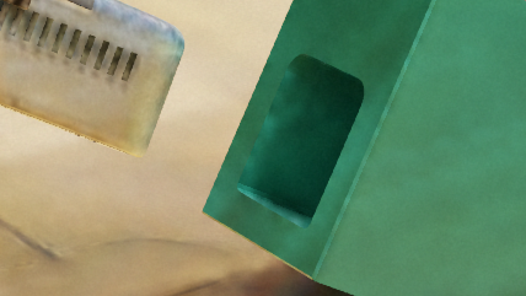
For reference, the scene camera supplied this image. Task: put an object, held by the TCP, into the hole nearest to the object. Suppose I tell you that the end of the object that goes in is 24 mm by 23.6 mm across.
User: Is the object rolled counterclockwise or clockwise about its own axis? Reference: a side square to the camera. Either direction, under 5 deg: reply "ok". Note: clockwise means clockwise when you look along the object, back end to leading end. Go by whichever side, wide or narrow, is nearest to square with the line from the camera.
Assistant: ok
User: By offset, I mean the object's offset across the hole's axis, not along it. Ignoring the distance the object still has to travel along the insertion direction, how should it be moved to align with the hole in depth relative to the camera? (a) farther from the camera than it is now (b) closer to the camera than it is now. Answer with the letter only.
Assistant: a
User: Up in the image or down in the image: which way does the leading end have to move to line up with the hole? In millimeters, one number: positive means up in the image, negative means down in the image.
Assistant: 2.5
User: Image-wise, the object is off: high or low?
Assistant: Low
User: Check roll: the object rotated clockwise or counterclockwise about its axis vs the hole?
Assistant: Counterclockwise
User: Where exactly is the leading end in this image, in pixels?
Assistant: (157, 95)
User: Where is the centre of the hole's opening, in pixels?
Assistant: (301, 138)
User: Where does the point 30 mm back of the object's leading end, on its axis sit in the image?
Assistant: (15, 38)
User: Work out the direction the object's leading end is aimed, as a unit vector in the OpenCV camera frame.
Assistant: [0.74, 0.29, 0.61]
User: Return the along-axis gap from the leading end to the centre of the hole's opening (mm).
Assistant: 31.8 mm
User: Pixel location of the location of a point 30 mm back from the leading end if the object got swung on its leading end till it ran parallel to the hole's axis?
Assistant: (14, 39)
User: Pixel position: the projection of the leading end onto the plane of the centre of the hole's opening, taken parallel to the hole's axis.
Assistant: (298, 151)
